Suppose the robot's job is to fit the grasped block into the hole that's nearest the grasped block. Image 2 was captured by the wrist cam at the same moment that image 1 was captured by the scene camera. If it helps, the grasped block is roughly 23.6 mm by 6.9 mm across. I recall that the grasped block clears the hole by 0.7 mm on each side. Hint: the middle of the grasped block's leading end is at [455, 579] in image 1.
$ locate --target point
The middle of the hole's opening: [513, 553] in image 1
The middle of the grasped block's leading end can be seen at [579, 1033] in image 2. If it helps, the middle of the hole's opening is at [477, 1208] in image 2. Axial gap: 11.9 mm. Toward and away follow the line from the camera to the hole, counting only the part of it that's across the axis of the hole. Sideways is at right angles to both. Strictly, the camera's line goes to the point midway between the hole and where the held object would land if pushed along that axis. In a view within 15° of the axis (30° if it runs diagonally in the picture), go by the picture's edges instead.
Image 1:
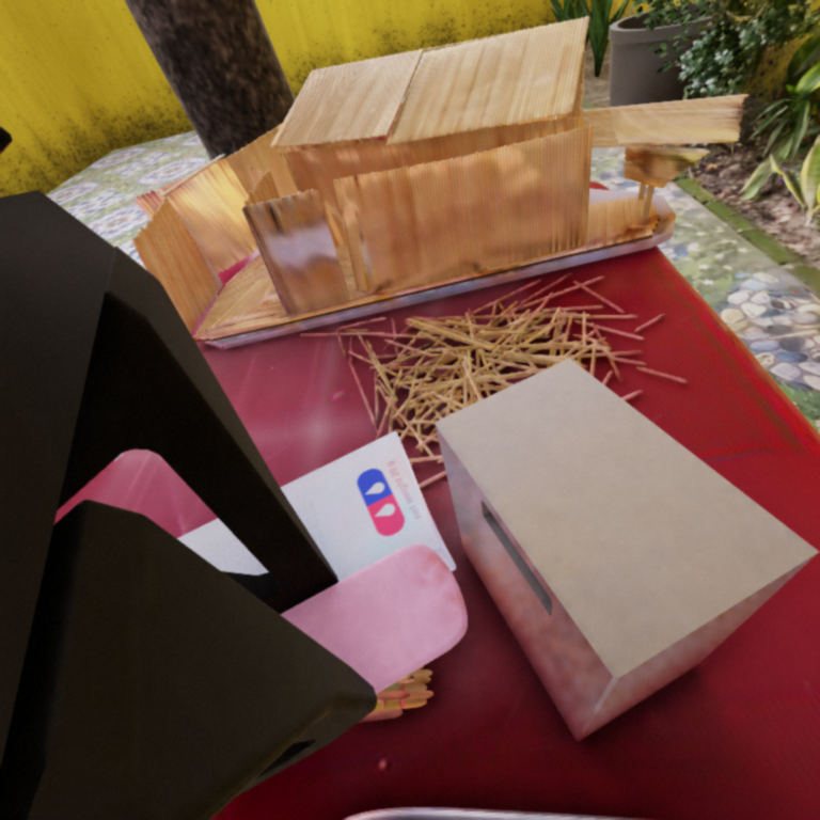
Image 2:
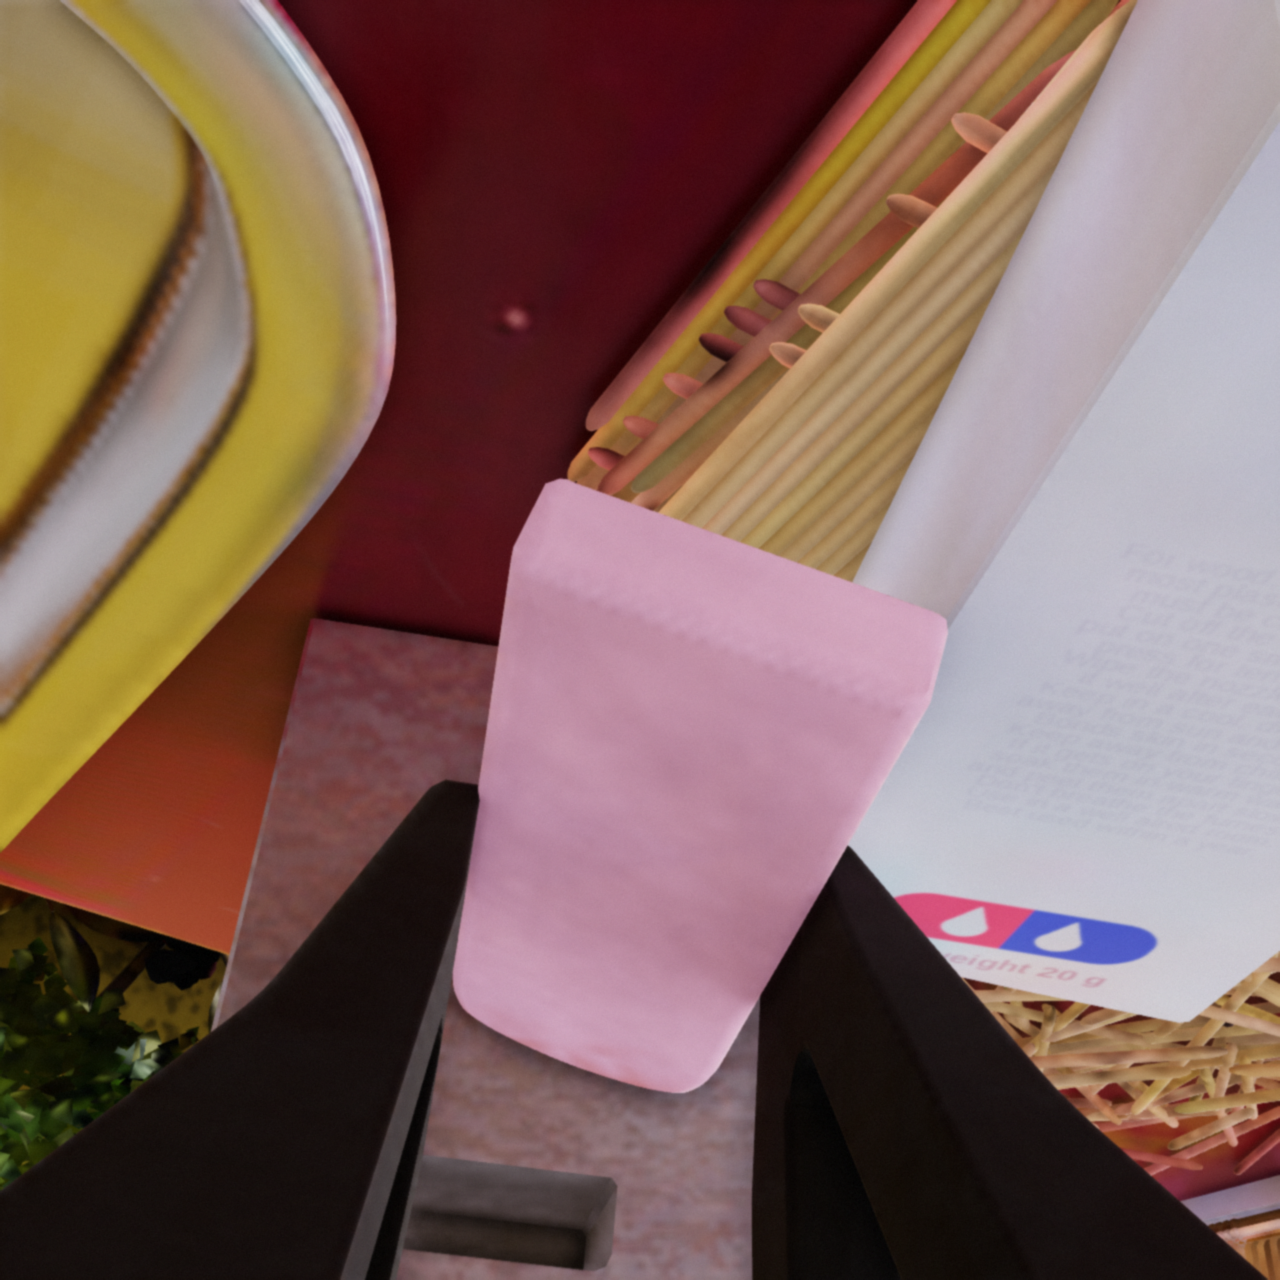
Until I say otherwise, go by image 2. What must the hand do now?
Turn the grasped block 14° counterclockwise, as seen from its tail end. Move the grasped block 3.2 mm left and 14.2 mm towards the camera. Then guide it straight in.
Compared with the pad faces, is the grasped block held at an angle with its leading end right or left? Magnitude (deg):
0°
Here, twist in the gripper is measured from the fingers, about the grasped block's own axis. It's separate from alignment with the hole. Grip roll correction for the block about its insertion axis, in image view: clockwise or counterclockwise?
counterclockwise
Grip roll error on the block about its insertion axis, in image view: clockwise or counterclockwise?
clockwise
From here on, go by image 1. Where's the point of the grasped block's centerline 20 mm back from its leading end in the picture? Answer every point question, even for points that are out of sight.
[377, 623]
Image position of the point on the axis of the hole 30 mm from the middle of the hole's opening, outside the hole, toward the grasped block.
[380, 625]
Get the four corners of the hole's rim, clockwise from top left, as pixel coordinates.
[480, 497], [552, 601], [550, 617], [483, 516]
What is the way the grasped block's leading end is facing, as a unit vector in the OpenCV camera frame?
[0.89, -0.44, 0.14]
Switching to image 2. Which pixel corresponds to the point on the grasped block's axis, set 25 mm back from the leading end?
[620, 914]
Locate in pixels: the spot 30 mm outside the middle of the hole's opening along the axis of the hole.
[508, 1112]
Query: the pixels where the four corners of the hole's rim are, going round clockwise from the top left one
[347, 1145], [618, 1178], [610, 1273], [329, 1240]
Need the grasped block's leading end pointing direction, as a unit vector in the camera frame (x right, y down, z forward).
[-0.16, 0.57, 0.81]
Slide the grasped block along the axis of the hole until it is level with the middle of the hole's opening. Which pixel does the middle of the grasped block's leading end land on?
[563, 1075]
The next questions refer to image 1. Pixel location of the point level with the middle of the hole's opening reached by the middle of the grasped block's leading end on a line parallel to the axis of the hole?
[499, 555]
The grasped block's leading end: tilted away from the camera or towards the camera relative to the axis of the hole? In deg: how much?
1° towards
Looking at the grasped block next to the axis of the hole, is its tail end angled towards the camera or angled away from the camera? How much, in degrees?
1° away
